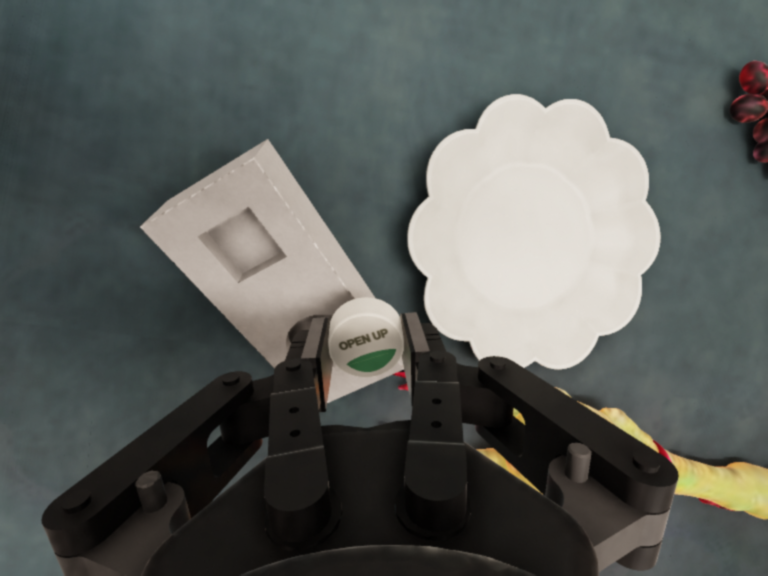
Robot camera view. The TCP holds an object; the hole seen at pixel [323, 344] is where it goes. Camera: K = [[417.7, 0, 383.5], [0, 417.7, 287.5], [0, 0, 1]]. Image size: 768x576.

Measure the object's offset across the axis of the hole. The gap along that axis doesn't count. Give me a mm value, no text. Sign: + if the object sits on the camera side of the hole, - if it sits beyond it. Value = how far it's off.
23.9
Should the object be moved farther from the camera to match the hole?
Yes
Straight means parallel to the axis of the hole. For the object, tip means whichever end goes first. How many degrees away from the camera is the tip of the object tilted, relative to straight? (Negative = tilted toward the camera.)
7°
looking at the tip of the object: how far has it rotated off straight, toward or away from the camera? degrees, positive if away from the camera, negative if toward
+7°
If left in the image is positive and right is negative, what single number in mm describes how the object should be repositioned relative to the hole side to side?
+19.1 mm
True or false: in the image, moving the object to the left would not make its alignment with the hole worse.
True
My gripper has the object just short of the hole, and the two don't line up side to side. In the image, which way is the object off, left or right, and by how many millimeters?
Right, 19.1 mm
